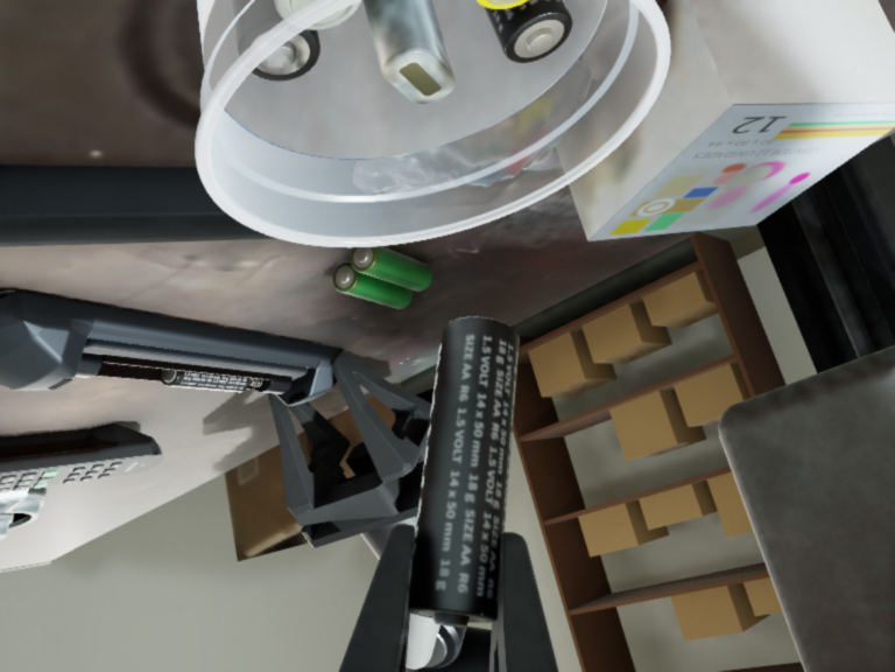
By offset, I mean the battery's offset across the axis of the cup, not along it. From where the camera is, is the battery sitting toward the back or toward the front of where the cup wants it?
back
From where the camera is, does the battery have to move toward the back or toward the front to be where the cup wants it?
front
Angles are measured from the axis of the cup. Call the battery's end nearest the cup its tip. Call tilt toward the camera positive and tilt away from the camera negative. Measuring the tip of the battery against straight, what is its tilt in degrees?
-13°
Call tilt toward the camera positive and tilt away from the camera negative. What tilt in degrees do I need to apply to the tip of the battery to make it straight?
+13°
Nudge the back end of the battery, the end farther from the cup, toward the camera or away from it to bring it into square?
Away from it
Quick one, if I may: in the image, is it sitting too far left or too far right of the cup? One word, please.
left
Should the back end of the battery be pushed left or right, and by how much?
Right, 19°
